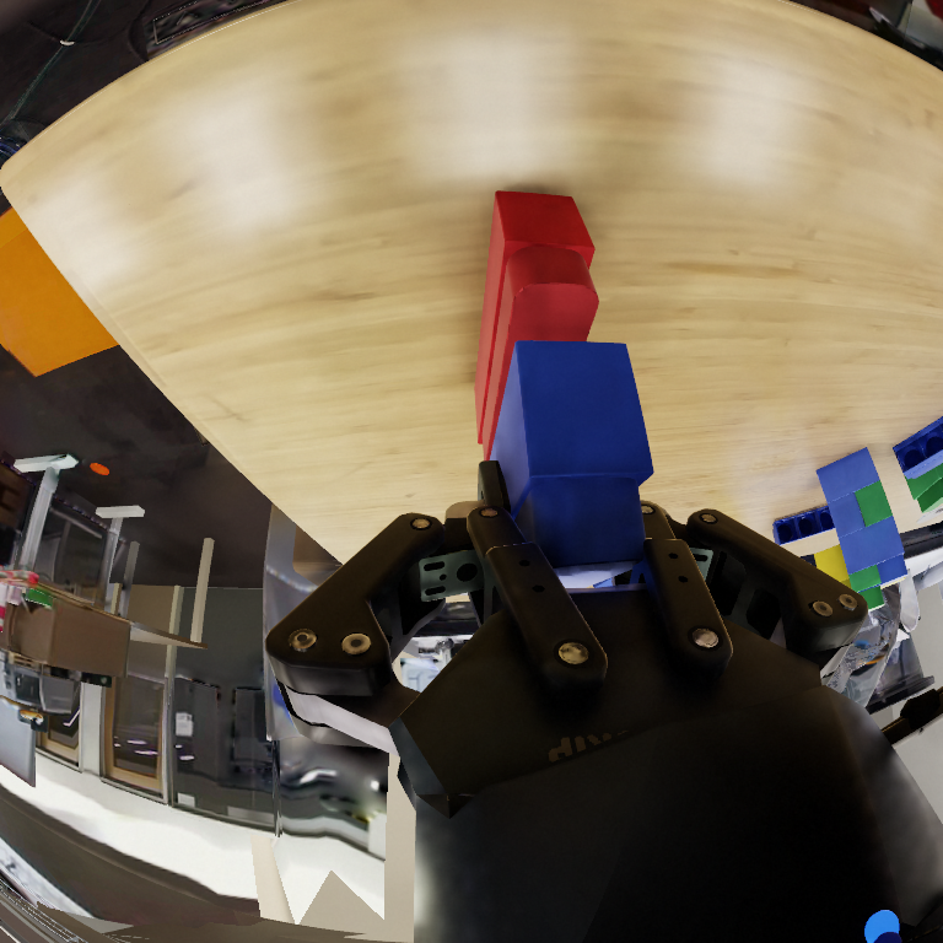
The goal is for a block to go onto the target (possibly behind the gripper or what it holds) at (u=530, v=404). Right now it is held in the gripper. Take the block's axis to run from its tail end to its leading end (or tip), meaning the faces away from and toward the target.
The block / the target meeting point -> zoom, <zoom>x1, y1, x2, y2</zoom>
<zoom>390, 120, 890, 620</zoom>
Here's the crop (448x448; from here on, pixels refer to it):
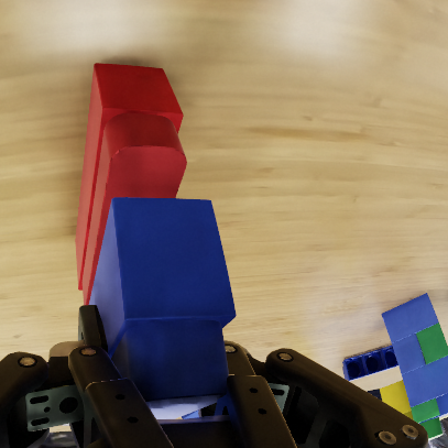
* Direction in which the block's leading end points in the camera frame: [-0.05, -0.94, 0.34]
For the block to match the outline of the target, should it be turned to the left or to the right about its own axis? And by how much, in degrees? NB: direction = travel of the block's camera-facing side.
Right, 1.4°
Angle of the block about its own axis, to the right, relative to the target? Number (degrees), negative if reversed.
-1.4
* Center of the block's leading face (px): [129, 284]
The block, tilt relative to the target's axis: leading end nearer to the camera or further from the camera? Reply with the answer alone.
Nearer
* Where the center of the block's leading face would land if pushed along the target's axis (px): [124, 254]
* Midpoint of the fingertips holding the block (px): [135, 328]
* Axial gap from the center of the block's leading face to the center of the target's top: 16.1 mm
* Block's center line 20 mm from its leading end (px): [133, 328]
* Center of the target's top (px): [125, 254]
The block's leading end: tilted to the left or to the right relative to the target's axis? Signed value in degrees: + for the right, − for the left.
1.4
